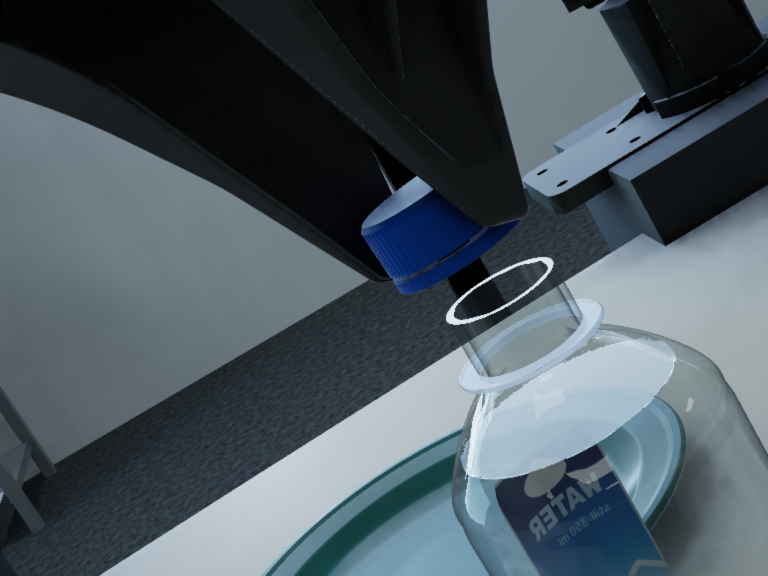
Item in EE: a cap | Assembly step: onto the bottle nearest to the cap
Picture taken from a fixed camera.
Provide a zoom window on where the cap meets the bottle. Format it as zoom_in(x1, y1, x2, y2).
zoom_in(360, 130, 590, 360)
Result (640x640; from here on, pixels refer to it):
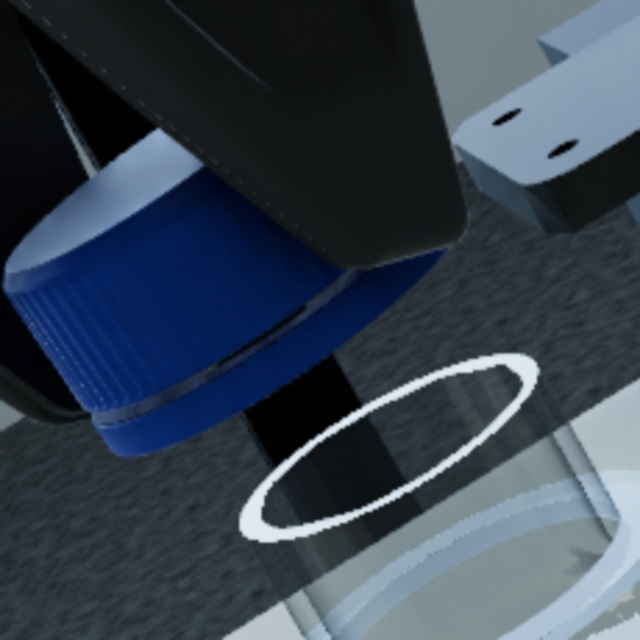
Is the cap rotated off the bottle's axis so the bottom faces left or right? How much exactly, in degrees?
5° right
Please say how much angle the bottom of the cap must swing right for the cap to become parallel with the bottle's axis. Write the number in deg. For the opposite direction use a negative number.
-5
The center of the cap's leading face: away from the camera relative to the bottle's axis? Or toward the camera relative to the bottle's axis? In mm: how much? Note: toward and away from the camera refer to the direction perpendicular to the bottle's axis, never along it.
2.2 mm away
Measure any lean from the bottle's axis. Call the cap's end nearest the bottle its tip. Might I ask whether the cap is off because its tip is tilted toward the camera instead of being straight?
Yes
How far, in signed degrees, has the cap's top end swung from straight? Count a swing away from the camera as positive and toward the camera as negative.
+3°
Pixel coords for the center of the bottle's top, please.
(387, 446)
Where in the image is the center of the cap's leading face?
(289, 330)
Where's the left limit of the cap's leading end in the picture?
(113, 452)
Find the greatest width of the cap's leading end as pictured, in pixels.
429
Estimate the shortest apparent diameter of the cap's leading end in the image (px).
83
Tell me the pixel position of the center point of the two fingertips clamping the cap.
(260, 328)
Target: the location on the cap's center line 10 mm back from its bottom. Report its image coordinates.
(209, 215)
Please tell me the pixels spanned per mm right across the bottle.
14.2
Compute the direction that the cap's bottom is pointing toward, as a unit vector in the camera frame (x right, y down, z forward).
[0.57, 0.80, 0.19]
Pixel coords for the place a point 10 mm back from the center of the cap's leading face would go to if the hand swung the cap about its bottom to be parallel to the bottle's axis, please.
(220, 210)
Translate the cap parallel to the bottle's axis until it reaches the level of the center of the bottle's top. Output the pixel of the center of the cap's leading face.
(359, 452)
